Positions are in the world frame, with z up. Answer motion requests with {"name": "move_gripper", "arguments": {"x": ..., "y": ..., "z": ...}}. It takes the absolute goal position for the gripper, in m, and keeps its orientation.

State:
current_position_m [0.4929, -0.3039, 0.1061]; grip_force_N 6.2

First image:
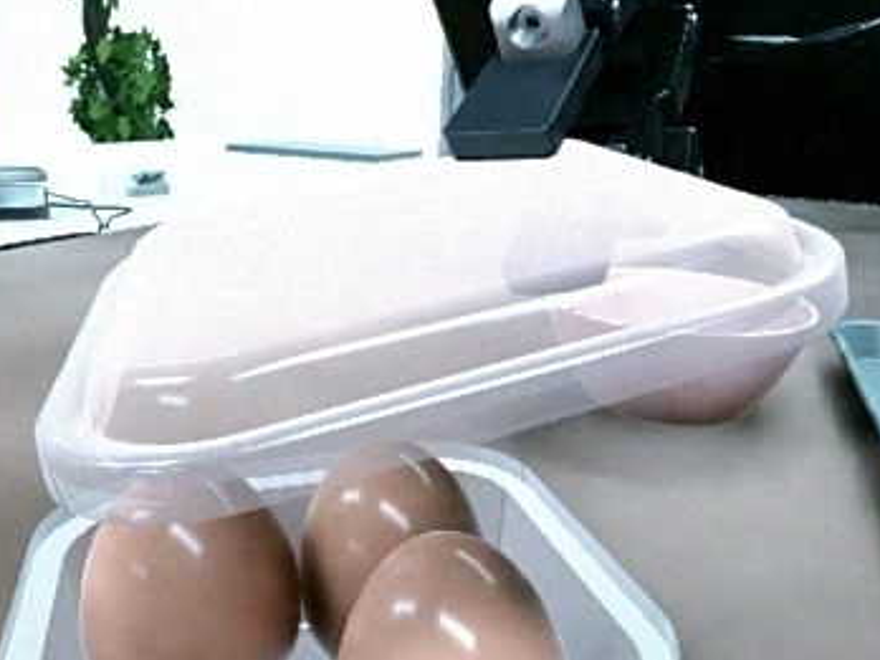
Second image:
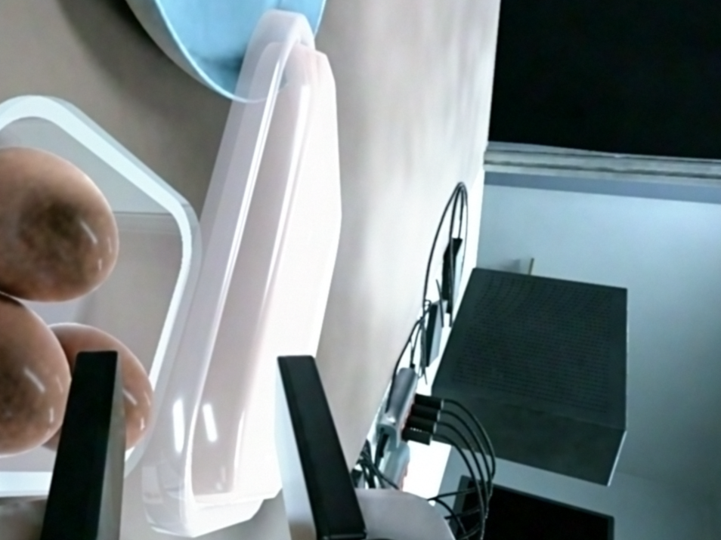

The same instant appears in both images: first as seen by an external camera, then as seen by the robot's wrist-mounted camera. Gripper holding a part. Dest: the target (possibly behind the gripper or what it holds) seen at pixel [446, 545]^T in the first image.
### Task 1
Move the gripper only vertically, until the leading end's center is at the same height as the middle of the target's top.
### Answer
{"name": "move_gripper", "arguments": {"x": 0.4929, "y": -0.3039, "z": 0.0620}}
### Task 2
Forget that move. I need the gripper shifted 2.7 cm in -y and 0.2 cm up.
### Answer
{"name": "move_gripper", "arguments": {"x": 0.4929, "y": -0.3309, "z": 0.1081}}
